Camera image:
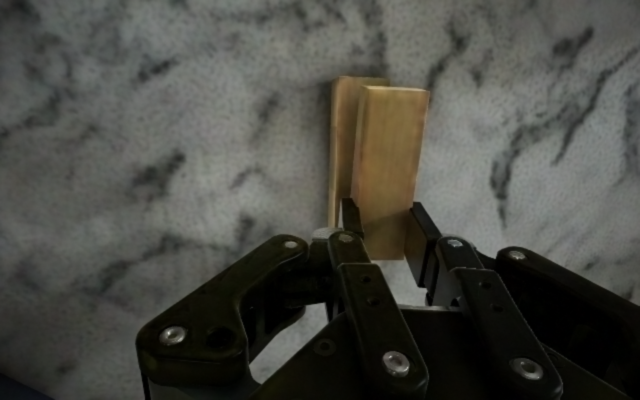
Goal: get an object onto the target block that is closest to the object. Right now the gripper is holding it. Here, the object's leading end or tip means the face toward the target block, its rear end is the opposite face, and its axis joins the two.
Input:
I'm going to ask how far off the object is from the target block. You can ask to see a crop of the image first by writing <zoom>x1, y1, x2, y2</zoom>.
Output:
<zoom>160, 0, 480, 320</zoom>
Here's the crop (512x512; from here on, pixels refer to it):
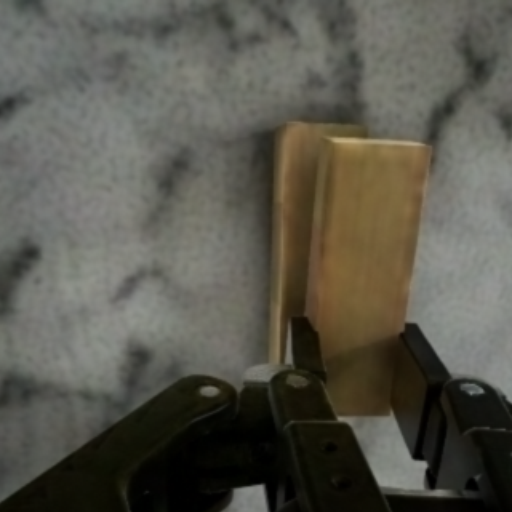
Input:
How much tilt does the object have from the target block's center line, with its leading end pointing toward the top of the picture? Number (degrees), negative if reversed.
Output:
+10
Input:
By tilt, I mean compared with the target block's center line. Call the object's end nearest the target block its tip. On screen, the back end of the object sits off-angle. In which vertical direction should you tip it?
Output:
Up
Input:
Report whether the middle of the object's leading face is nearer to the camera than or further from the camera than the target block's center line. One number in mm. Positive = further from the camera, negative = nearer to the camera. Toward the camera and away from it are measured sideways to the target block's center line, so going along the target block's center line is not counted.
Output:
+7
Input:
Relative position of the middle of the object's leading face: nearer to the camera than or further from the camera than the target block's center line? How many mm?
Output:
further, 7 mm
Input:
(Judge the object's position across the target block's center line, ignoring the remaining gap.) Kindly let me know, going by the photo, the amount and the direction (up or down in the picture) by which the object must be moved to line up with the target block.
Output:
Up, 2 mm
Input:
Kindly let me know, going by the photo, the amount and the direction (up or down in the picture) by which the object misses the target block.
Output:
Down, 2 mm
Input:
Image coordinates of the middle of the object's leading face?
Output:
[350, 275]
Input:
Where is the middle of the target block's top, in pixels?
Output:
[323, 256]
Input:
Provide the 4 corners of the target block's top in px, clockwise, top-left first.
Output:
[284, 120], [371, 124], [357, 377], [277, 381]
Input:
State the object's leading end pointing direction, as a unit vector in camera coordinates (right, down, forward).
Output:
[-0.10, -0.37, 0.92]
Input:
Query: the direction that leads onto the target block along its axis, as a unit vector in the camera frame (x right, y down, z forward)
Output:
[-0.19, -0.21, 0.96]
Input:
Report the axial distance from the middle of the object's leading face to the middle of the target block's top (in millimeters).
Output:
8 mm
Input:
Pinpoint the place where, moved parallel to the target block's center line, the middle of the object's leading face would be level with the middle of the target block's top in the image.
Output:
[340, 271]
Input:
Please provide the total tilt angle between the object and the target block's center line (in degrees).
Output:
10°
